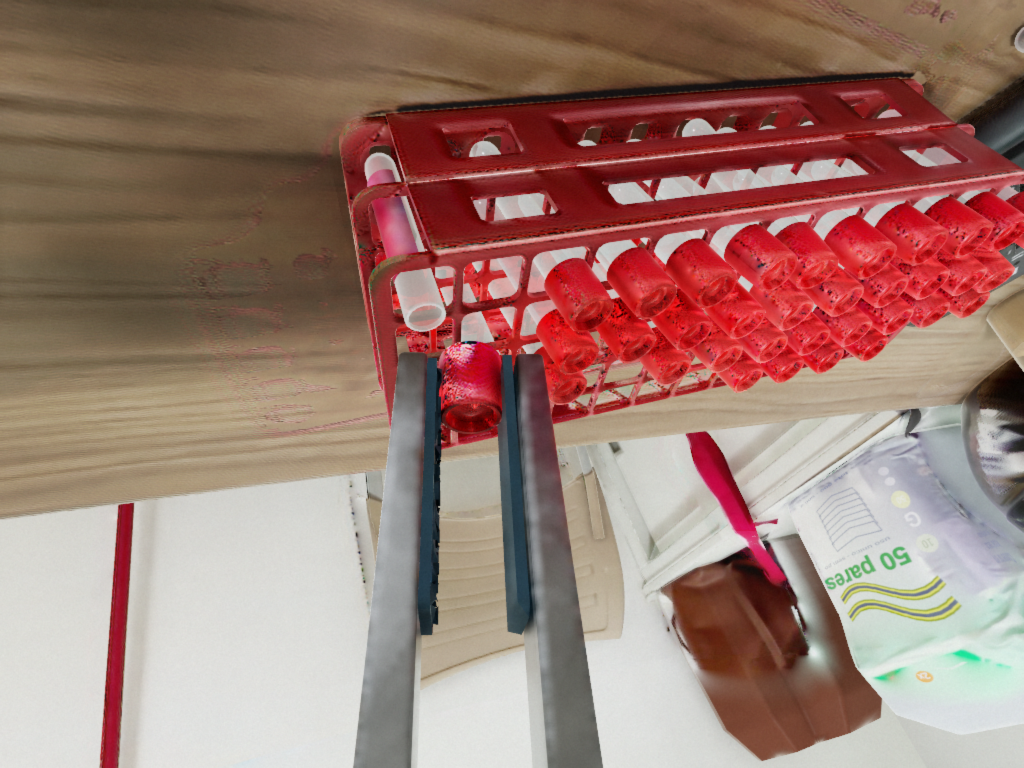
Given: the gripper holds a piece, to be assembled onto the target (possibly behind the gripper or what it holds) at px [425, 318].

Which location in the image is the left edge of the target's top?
[405, 324]
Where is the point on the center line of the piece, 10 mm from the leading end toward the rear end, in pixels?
[470, 394]
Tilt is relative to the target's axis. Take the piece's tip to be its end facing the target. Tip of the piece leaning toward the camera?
No
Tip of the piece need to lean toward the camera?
Yes
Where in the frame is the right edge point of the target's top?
[446, 311]
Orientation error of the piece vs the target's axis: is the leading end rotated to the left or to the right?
Right
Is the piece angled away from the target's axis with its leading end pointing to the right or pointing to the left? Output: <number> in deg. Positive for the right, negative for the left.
14
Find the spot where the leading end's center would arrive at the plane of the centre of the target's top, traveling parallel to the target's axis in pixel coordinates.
[445, 288]
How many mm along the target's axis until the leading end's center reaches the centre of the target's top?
24.3 mm
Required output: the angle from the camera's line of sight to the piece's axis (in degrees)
50°
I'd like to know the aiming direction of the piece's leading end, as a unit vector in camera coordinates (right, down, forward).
[-0.06, -0.80, 0.60]
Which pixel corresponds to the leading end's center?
[470, 360]
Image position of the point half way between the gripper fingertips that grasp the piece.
[470, 381]
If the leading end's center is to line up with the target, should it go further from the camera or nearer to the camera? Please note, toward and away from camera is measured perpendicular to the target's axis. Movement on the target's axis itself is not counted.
Further
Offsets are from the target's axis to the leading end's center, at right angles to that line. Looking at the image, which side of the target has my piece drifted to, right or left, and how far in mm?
Right, 7.4 mm
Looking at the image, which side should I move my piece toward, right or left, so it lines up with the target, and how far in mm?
Left, 7.4 mm
